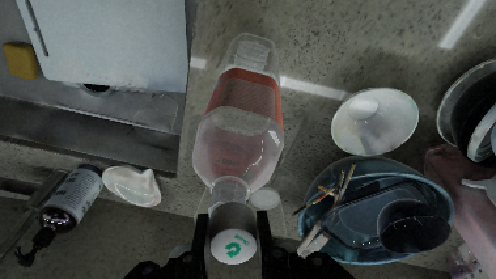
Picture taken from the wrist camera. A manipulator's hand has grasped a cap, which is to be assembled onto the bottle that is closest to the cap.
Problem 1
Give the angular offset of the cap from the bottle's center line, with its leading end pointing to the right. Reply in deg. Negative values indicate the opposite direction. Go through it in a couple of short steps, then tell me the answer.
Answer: Leading end at (232, 221)
20 mm back along its center line: (232, 243)
If it were straight, that would be at (229, 248)
The difference has a component of 3.0 px to the right
At about 1.56 px/mm, that's 3.0 / 1.56 = 1.9 mm
Its tail end leans asin(1.9 / 20) = 5° that way, so its leading end points to the left
Answer: -5

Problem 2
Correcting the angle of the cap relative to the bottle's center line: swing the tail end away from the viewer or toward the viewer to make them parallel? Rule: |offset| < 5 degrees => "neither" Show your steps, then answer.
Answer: If it were straight, the cap would be seen about 55° from end-on
It's seen about 41° from end-on
Its tail end leans 55 - 41 = 14° toward the viewer, so its leading end points away from the viewer
Answer: Away

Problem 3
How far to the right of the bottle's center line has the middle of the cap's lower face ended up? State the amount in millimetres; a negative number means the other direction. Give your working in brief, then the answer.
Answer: Leading end at (232, 221), bottle at (226, 214)
Gap along the axis ≈ 5.5 mm
Pushed straight on, it lands at (233, 214)
Its miss has a component of 7.0 px to the right
Scale that way ≈ 1.38 px/mm
Offset = 7.0 / 1.38 = 5.1 mm
Answer: 5.1

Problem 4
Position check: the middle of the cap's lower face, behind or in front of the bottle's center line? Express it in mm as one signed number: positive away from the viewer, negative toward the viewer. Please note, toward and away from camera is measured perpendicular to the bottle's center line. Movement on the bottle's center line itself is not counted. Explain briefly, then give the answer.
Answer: Leading end at (232, 221), bottle at (226, 214)
Gap along the axis ≈ 5.5 mm
Pushed straight on, it lands at (233, 214)
Its miss has a component of 1.0 px toward the viewer
Scale that way ≈ 0.87 px/mm
Offset = 1.0 / 0.87 = 1.1 mm
Answer: -1.1

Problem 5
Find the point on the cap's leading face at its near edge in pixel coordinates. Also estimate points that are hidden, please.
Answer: (234, 201)

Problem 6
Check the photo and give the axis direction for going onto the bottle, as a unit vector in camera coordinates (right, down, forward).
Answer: [0.09, -0.55, 0.83]

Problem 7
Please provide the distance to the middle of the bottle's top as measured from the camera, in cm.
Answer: 20.9 cm

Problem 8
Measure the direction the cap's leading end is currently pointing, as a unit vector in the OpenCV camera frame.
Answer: [-0.03, -0.34, 0.94]
